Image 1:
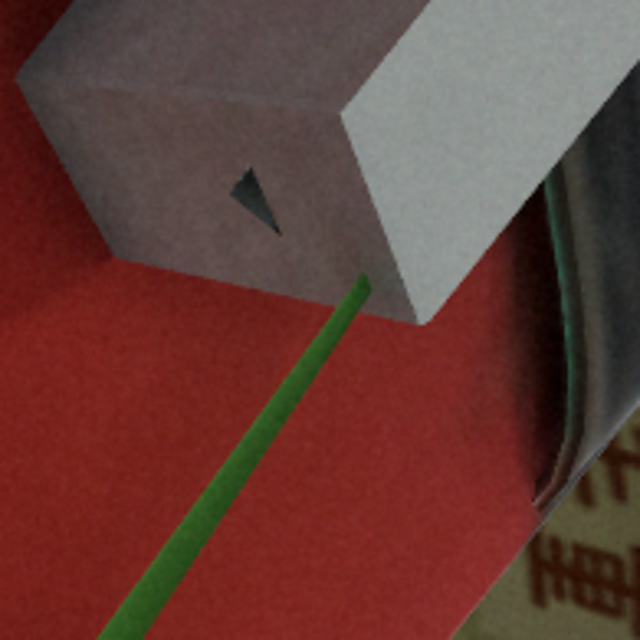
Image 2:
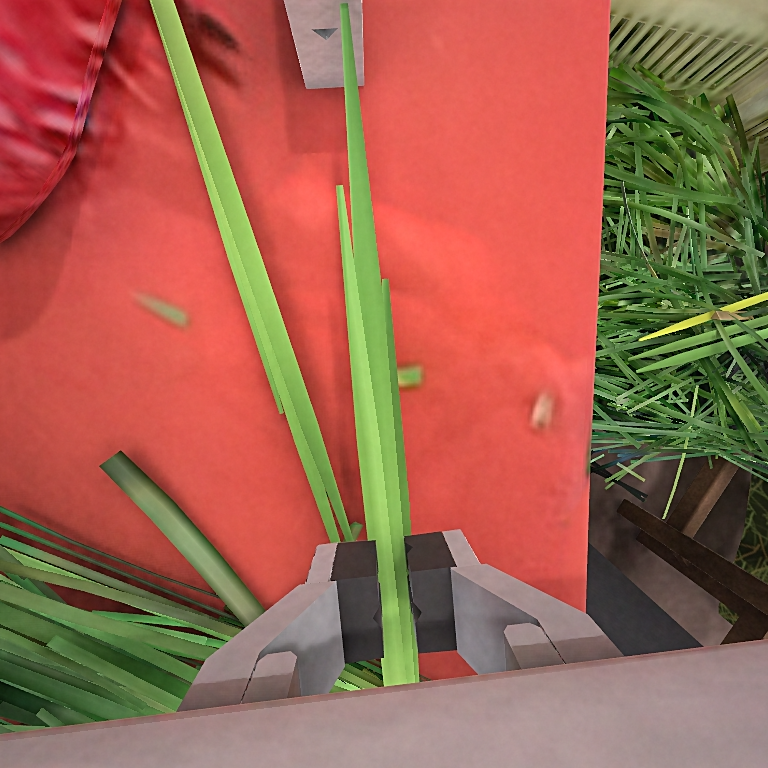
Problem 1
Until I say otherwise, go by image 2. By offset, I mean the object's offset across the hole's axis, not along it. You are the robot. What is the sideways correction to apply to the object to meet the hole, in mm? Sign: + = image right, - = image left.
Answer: -5.1 mm
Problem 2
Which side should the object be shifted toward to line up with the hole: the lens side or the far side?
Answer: the far side
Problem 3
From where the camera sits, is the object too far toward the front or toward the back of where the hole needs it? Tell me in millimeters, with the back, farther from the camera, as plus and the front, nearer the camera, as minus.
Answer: -7.8 mm
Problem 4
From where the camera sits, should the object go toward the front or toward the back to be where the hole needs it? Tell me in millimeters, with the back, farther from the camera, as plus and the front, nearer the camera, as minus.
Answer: +7.8 mm
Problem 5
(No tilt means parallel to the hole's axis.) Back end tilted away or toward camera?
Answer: toward
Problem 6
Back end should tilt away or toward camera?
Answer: away
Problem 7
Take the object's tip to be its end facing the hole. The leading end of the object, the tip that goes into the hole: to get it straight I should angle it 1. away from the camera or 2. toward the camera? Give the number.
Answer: 2
